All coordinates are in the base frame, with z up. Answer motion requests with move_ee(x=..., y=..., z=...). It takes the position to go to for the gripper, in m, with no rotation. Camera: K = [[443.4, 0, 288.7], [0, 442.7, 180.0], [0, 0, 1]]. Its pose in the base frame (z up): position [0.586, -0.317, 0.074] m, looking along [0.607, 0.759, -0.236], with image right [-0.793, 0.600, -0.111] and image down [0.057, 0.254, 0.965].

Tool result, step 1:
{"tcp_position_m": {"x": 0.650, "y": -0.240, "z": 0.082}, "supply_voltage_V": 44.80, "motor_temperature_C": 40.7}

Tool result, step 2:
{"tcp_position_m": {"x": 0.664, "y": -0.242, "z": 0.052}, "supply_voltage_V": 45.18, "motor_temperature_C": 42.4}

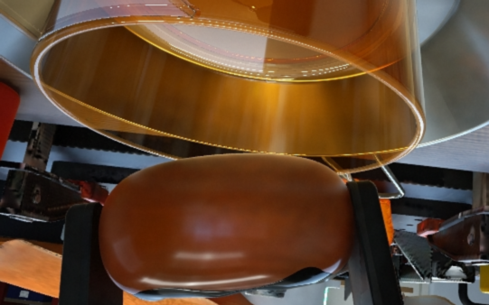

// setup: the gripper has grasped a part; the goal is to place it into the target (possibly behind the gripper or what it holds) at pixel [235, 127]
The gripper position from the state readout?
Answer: {"x": 0.664, "y": -0.242, "z": 0.052}
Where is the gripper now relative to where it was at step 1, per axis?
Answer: {"x": 0.014, "y": -0.002, "z": -0.030}
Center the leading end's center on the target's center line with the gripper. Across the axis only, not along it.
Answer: move_ee(x=0.658, y=-0.249, z=0.052)
